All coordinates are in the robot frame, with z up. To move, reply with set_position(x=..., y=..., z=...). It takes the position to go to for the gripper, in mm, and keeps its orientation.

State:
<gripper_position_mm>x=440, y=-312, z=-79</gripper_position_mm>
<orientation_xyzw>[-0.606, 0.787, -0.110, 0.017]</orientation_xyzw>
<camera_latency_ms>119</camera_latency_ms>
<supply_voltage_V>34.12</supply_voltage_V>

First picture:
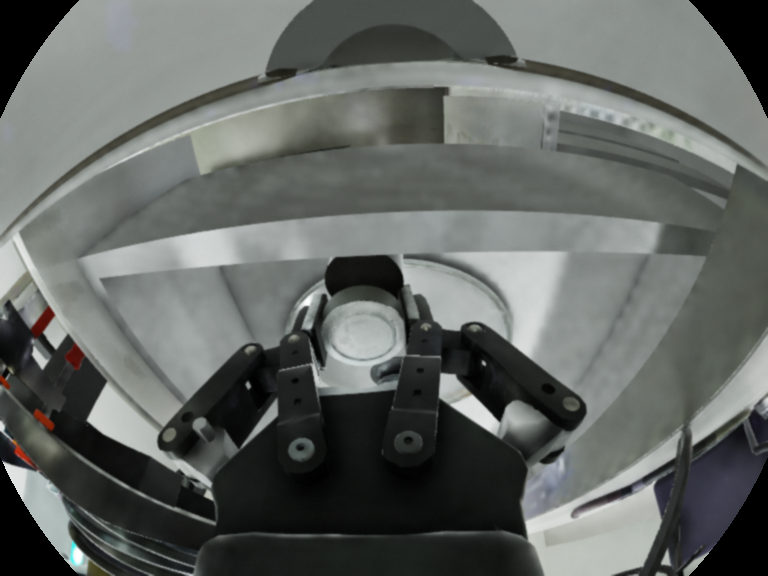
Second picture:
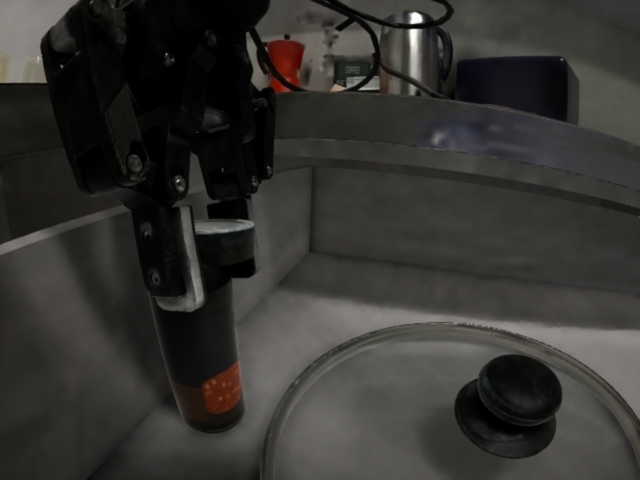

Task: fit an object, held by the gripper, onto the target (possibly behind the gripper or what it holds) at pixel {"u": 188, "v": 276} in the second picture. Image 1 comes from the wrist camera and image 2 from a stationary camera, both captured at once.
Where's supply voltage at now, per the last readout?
34.12 V

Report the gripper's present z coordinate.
-79 mm

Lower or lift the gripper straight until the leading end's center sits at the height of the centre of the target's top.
set_position(x=440, y=-312, z=-92)

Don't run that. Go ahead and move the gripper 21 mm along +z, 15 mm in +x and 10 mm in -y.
set_position(x=455, y=-322, z=-58)
